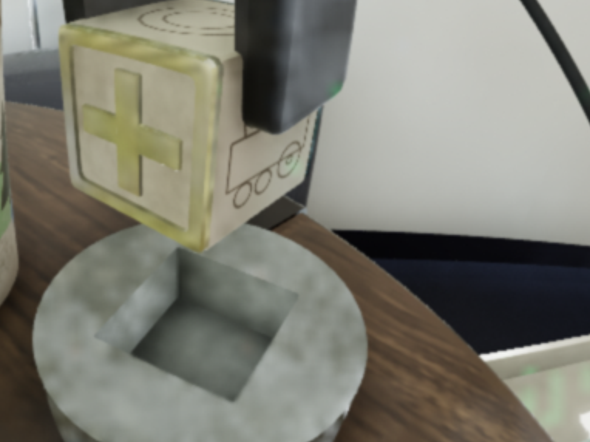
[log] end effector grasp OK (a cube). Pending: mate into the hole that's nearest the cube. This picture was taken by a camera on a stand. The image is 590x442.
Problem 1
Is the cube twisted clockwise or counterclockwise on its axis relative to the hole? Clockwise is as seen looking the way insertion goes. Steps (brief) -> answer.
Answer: Across its bottom, its midline runs from x=133, y=154 to x=261, y=213
Matched to the hole, that would run from x=124, y=159 to x=268, y=206
So it's rolled about 10° clockwise
=> Clockwise

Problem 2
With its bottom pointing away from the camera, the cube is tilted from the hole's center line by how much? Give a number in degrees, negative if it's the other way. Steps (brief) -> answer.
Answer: If it were straight, the cube would be seen about 59° from end-on
It's seen about 59° from end-on
Its upper end leans 59 - 59 = 0°
=> 0

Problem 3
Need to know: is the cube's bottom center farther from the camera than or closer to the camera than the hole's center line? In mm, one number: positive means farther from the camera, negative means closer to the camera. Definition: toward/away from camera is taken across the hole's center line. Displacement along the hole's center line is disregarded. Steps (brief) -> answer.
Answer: Bottom at x=192, y=180, hole at x=201, y=314
Gap along the axis ≈ 31.8 mm
Pushed straight in, it lands at x=188, y=308
Its miss has a component of 5.6 px farther from the camera
Scale that way ≈ 3.31 px/mm
Offset = 5.6 / 3.31 = 1.7 mm
=> 1.7

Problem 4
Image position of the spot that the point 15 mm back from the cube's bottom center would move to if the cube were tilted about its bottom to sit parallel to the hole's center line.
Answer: x=195, y=102
